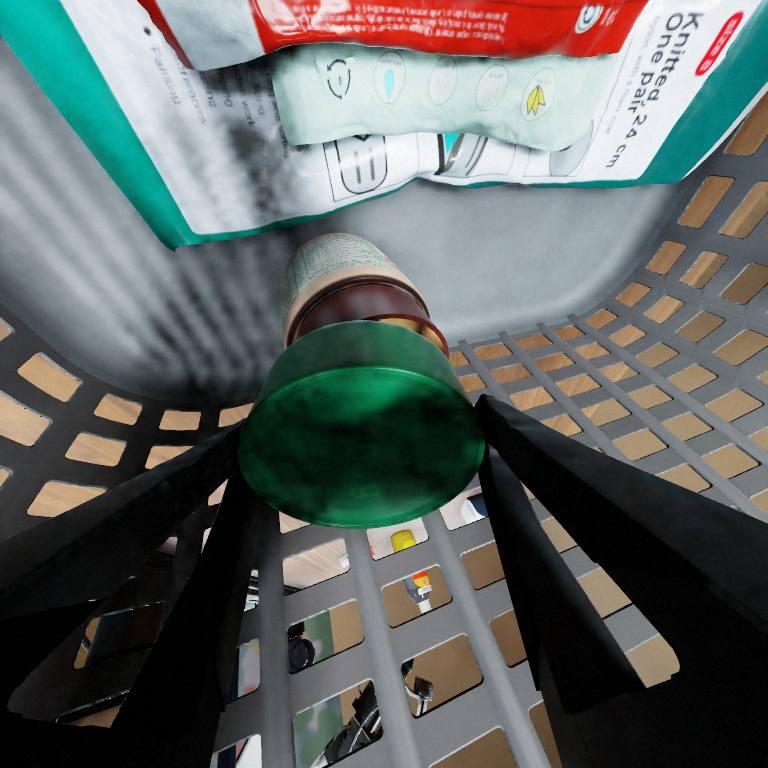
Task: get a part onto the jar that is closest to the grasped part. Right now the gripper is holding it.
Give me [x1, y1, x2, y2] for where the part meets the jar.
[190, 220, 520, 550]
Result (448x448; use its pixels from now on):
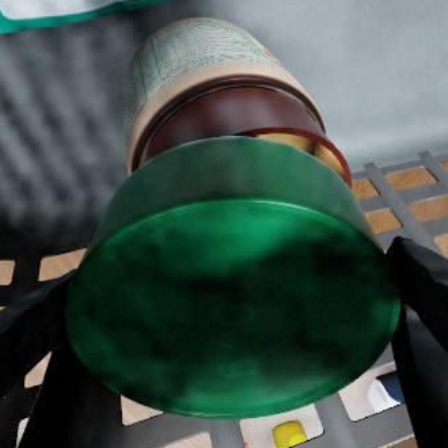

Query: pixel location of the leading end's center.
(237, 260)

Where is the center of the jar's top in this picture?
(257, 220)

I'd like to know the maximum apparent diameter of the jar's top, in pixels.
212 px

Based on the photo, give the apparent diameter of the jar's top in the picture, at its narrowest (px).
147 px

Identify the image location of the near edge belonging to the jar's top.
(228, 135)

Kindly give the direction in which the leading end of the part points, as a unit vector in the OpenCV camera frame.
[-0.08, -0.57, 0.82]

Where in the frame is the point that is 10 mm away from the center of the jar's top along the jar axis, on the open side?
(268, 246)

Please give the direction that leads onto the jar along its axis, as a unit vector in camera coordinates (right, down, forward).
[-0.31, -0.68, 0.67]

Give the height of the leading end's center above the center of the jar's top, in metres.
0.012 m

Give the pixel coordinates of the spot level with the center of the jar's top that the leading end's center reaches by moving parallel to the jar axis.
(226, 228)

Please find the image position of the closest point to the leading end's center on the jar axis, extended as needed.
(271, 251)

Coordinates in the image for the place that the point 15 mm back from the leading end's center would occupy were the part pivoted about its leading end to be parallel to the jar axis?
(254, 309)

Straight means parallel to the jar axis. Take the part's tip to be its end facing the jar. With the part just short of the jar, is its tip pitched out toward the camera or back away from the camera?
Back away from the camera

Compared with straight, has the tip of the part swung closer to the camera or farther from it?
farther

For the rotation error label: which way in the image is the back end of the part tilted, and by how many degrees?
Left, 11°

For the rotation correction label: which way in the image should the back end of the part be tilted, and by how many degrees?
Right, 11°

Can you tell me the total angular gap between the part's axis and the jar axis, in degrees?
17°
